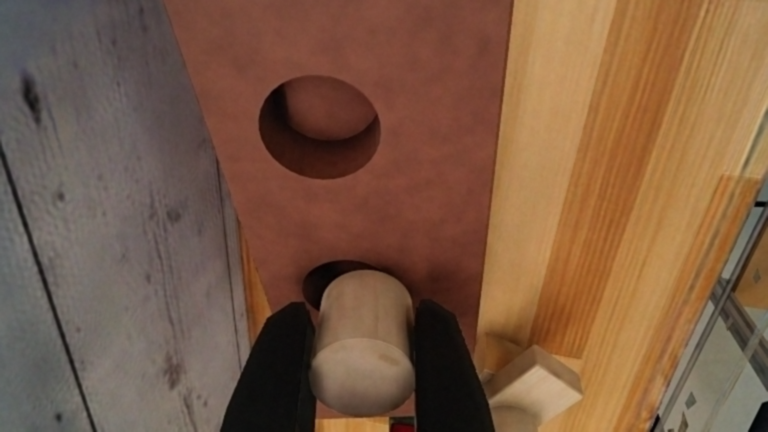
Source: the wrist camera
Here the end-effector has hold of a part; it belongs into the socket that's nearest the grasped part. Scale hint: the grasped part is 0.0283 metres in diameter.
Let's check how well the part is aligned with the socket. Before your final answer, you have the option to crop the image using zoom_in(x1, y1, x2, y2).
zoom_in(230, 192, 470, 432)
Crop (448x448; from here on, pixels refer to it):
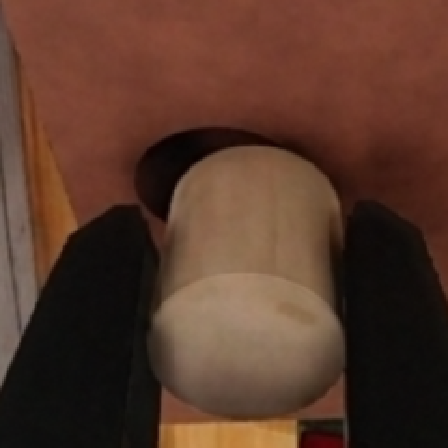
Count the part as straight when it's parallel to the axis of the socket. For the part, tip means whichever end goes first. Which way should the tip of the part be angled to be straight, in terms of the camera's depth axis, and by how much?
Toward the camera, 13°
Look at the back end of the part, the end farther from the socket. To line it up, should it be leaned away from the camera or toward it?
Away
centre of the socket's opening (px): (219, 184)
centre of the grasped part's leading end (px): (255, 213)
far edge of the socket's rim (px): (218, 236)
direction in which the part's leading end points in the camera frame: [0.01, -0.48, 0.88]
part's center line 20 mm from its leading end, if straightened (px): (252, 319)
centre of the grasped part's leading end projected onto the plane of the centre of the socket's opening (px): (256, 185)
